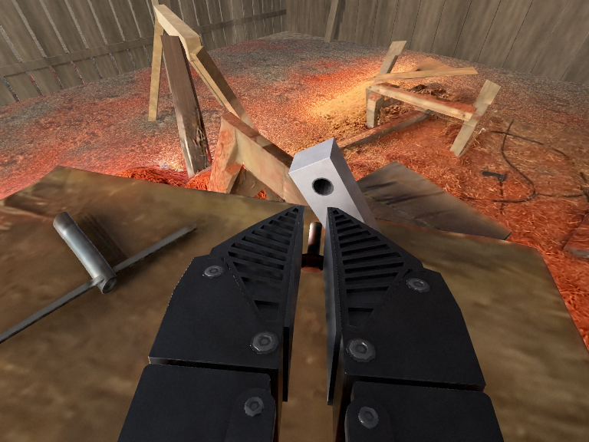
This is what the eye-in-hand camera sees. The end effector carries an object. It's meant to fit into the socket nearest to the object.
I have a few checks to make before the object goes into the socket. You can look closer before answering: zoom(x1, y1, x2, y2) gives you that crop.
zoom(250, 150, 380, 280)
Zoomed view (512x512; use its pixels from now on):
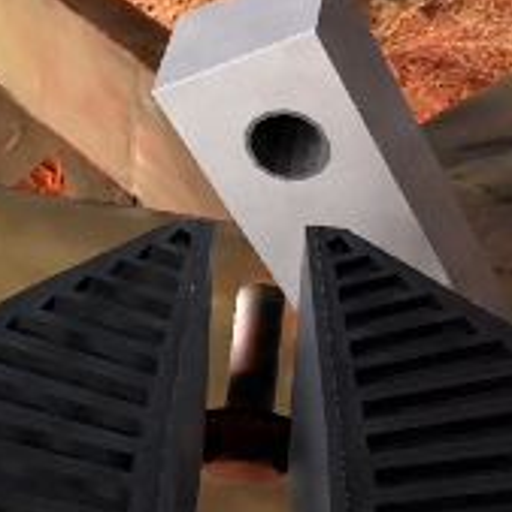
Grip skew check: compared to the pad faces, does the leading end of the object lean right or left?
Right
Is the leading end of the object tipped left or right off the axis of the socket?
Left
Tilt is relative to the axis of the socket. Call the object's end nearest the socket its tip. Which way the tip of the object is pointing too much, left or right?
It points too much to the left.
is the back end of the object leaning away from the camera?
yes
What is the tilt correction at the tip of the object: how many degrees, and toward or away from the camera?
19.3° away from the camera
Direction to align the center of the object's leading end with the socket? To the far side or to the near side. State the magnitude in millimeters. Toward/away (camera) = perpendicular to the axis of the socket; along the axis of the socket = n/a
8.1 mm to the near side
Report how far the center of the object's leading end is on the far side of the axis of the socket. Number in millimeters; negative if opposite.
+8.1
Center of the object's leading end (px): x=262, y=291
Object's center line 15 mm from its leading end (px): x=252, y=409
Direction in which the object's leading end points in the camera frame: [0.11, -0.89, 0.43]
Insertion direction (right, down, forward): [0.19, -0.69, 0.70]
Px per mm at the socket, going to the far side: 6.4
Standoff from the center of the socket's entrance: 18.0 mm
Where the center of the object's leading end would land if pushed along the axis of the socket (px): x=281, y=195
